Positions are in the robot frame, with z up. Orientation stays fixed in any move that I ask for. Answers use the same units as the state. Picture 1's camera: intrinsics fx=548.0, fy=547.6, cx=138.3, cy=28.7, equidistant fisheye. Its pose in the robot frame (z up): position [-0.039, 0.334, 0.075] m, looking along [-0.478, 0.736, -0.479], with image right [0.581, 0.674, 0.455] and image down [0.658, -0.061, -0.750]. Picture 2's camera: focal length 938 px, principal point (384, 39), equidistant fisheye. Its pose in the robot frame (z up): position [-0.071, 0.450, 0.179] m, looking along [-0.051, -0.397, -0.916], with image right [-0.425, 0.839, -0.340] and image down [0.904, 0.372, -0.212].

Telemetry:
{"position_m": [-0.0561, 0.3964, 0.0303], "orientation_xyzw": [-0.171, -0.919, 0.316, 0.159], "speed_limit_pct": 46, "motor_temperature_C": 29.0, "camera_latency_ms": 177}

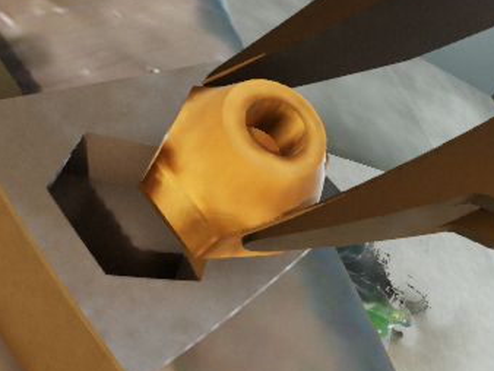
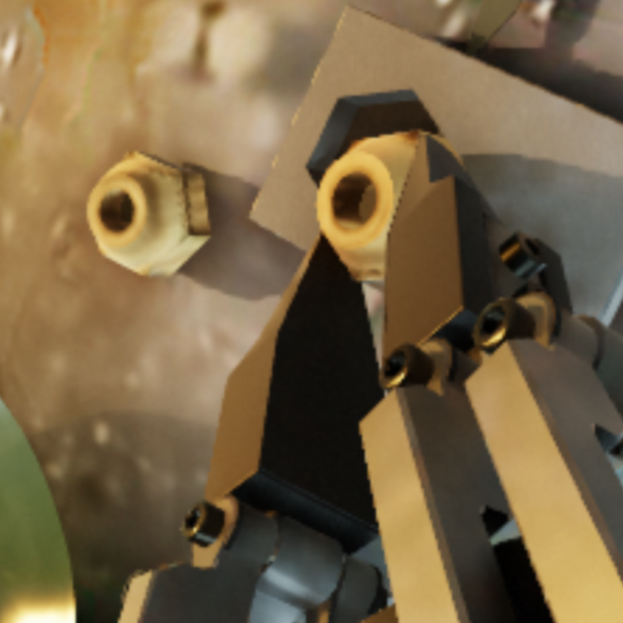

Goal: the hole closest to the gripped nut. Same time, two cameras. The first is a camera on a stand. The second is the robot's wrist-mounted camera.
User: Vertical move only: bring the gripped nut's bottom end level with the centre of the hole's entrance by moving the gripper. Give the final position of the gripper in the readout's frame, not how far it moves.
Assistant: [-0.0561, 0.3964, 0.0261]
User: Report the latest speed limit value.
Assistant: 46%
